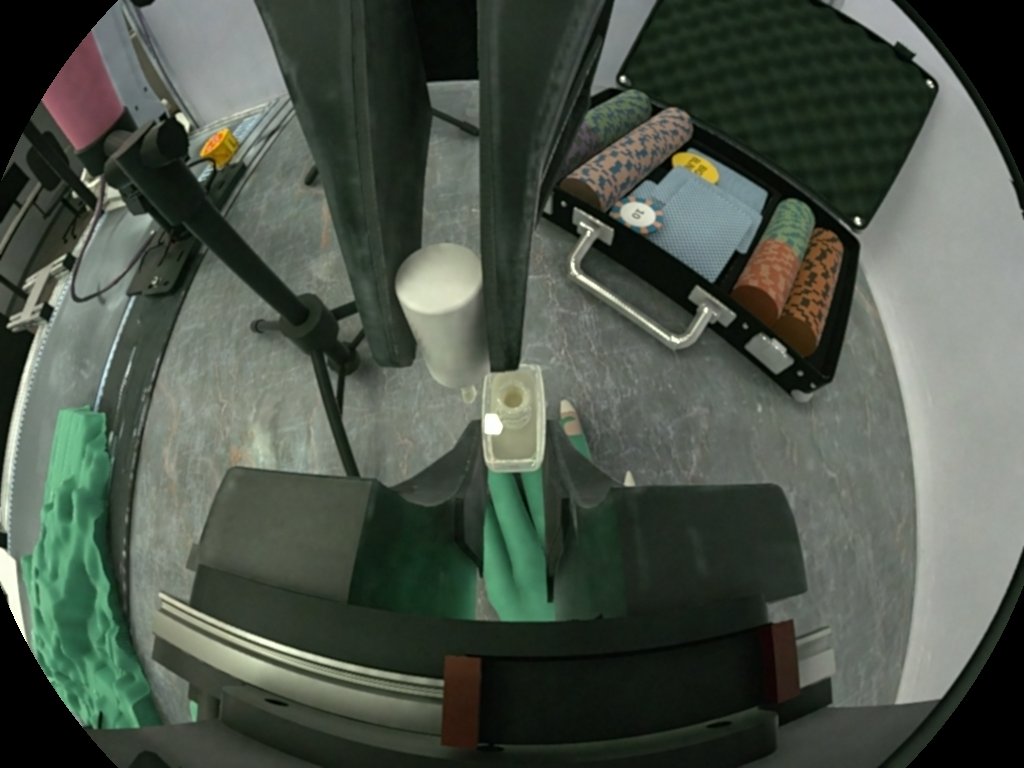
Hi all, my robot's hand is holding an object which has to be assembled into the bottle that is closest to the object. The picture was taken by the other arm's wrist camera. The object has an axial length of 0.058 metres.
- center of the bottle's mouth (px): (513,396)
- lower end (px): (470,399)
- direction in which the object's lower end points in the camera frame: [-0.01, 0.39, 0.92]
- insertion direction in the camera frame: [0.03, 0.34, 0.94]
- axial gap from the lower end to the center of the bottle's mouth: 1.5 mm
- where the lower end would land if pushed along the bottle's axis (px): (471,401)
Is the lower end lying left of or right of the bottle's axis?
left
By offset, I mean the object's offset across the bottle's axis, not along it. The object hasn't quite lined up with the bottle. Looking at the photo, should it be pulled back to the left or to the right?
It should be pulled back to the right.
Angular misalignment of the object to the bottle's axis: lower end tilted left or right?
left
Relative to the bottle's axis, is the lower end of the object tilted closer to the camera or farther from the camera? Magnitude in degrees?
3° closer
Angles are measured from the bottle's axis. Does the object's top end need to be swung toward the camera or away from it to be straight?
The top end needs to be swung toward the camera.
